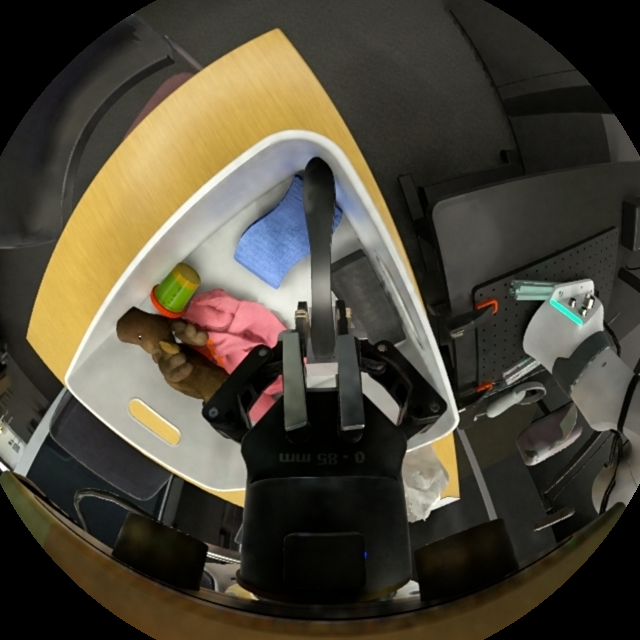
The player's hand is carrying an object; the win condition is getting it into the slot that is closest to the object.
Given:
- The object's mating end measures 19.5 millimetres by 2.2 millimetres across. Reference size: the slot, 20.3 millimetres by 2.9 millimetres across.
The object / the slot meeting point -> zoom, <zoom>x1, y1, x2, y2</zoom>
<zoom>260, 260, 370, 370</zoom>
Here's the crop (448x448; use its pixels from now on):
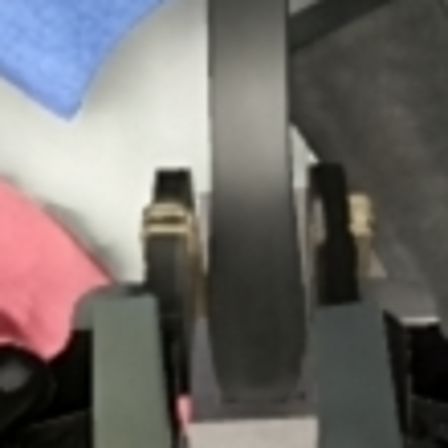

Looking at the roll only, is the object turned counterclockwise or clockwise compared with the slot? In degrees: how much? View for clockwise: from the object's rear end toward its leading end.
Clockwise, 1°

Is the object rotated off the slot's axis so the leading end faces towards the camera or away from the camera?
Away

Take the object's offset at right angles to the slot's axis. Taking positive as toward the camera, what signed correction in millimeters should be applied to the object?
-3.3 mm

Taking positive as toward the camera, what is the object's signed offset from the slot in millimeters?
+3.3 mm

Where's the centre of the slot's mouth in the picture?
(260, 398)

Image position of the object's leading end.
(258, 400)

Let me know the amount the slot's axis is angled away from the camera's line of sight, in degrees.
49°

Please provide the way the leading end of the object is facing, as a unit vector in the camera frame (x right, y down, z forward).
[0.03, 0.78, 0.63]

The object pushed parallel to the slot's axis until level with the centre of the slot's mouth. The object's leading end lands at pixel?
(259, 407)
